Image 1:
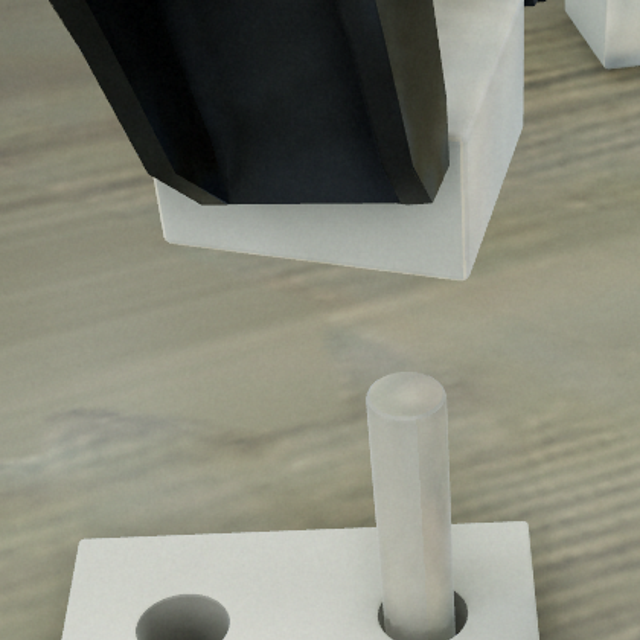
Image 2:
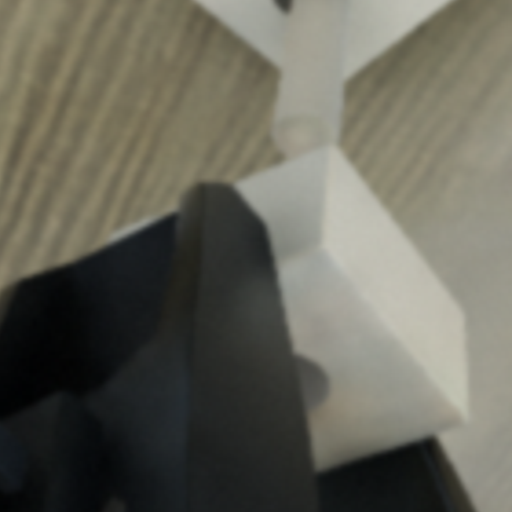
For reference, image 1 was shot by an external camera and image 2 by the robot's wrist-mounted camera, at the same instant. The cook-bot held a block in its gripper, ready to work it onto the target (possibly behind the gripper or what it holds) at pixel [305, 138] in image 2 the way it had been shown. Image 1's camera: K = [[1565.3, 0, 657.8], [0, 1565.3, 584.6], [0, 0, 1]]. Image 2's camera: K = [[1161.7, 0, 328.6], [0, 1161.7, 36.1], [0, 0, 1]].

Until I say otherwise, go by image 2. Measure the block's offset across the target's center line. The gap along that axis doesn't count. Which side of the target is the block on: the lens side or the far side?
the lens side
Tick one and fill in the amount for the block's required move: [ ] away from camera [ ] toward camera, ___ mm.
Away from camera, 4.8 mm
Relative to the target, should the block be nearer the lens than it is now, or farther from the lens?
Farther
